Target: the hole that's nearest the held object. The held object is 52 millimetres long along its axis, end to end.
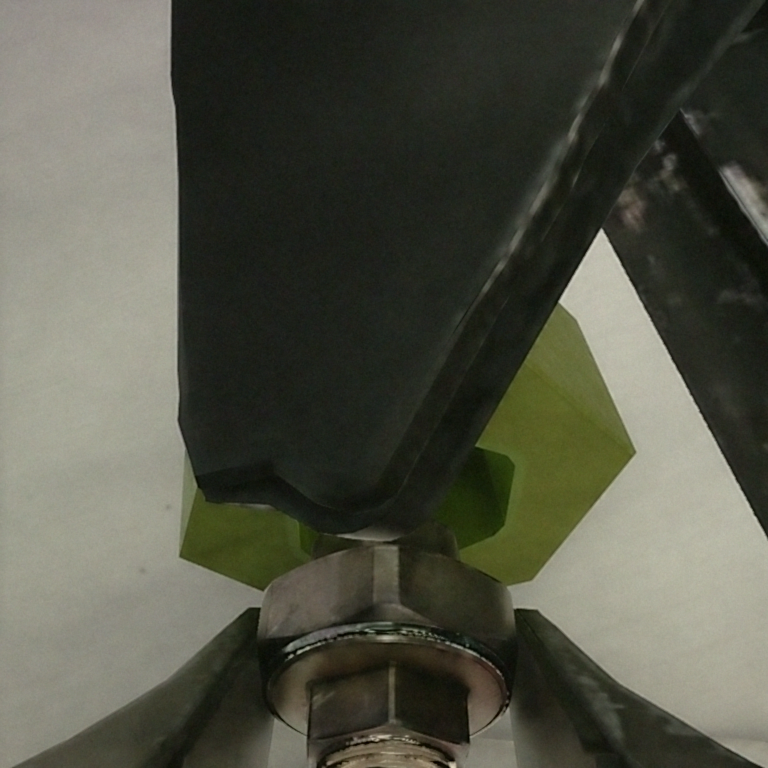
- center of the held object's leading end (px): x=387, y=550
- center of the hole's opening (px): x=404, y=508
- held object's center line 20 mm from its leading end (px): x=387, y=650
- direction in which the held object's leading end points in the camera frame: [0.01, -0.67, 0.74]
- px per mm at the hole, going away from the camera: 3.0
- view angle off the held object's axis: 54 degrees
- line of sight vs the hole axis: 55 degrees
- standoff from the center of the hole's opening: 8.9 mm
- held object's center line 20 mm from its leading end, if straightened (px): x=403, y=654
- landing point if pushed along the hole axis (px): x=381, y=509
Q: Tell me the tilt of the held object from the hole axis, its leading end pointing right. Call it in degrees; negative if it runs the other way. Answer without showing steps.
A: 8
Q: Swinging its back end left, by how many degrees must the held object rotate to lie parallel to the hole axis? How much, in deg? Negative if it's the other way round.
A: -8
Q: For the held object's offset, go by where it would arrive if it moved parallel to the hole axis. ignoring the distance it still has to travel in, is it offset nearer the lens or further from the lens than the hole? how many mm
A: nearer the lens, 0.8 mm
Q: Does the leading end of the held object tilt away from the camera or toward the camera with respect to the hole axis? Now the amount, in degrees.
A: 5 degrees away
